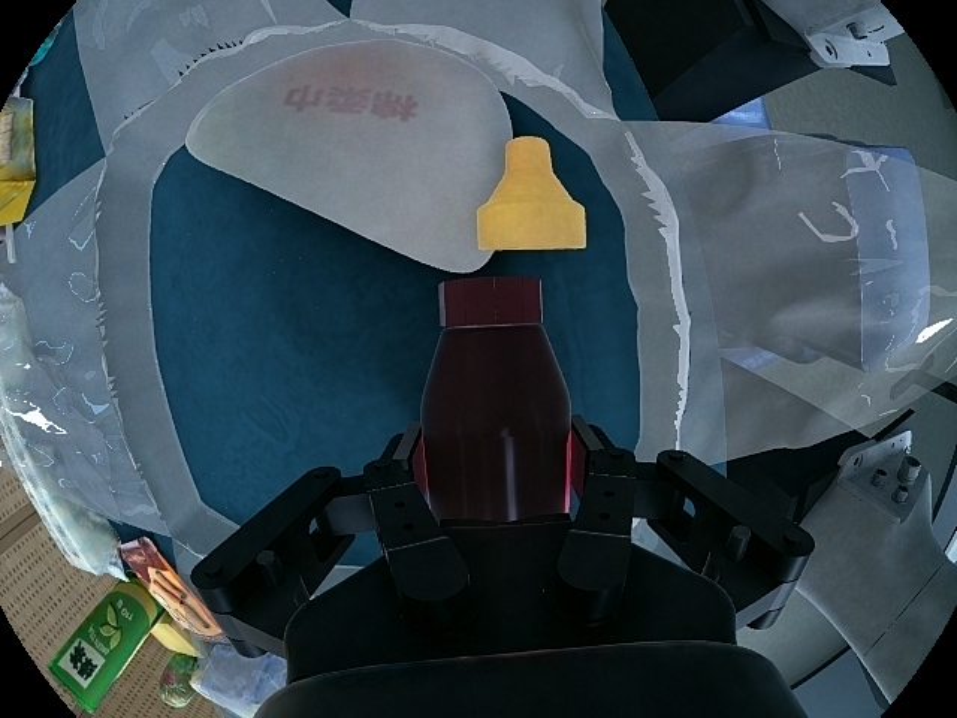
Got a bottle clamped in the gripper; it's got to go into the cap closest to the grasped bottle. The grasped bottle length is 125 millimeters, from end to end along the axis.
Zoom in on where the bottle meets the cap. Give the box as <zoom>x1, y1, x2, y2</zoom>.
<zoom>190, 210, 640, 660</zoom>
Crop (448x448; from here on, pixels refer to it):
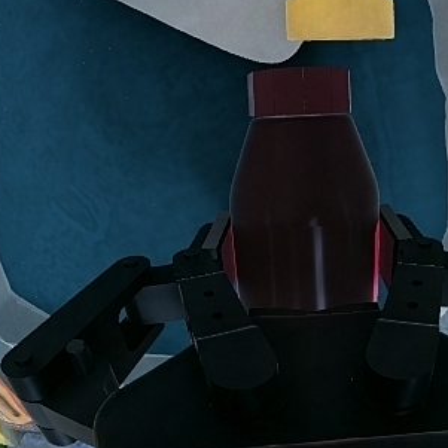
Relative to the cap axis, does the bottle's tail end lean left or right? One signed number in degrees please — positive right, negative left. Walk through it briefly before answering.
Leading end at [298, 72]
50 mm back along its center line: [304, 206]
If it were straight, that would be at [303, 200]
The difference has a component of 2.3 px right
At about 2.58 px/mm, that's 2.3 / 2.58 = 0.9 mm
Its tail end leans asin(0.9 / 50) = 1° that way, so its leading end points left
Answer: 1
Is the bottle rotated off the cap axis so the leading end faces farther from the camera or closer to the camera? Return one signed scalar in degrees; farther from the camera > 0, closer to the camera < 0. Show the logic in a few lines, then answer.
If it were straight, the bottle would be seen about 94° from end-on
It's seen about 85° from end-on
Its tail end leans 94 - 85 = 9° closer to the camera, so its leading end points farther from the camera
Answer: 9
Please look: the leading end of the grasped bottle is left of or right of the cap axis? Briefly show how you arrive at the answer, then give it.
Leading end at [298, 72], cap at [340, 38]
Gap along the axis ≈ 12.1 mm
Pushed straight in, it lands at [297, 39]
Its miss has a component of 43.1 px left
Scale that way ≈ 2.63 px/mm
Offset = 43.1 / 2.63 = 16.4 mm
Answer: left
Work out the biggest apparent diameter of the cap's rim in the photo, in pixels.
95 px
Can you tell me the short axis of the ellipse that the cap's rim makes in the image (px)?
2 px
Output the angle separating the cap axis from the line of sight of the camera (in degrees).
89 deg
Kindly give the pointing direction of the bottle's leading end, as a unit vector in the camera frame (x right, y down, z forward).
[-0.05, -0.99, -0.11]
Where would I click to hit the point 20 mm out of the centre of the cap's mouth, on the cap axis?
[341, 87]
